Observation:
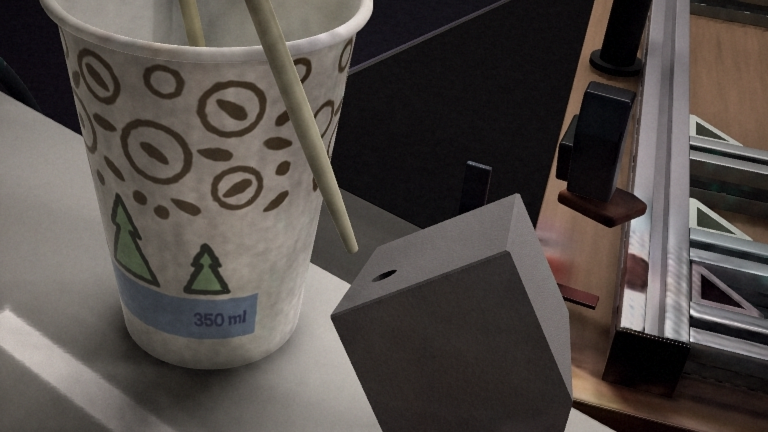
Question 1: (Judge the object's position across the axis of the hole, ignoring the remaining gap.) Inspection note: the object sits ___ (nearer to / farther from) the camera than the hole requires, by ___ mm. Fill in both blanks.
Nearer to, 2.2 mm

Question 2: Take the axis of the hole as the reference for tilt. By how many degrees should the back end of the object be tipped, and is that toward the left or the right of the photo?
4°, toward the left.

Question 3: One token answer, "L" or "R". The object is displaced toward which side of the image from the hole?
L

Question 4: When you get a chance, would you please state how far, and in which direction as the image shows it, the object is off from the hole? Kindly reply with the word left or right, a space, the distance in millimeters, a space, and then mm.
left 4.3 mm

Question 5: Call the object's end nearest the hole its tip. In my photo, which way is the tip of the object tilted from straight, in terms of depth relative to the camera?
Away from the camera

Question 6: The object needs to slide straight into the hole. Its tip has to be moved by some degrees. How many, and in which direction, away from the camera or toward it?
7 degrees, toward the camera.

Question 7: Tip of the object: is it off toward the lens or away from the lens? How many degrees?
Away from the lens, 7°
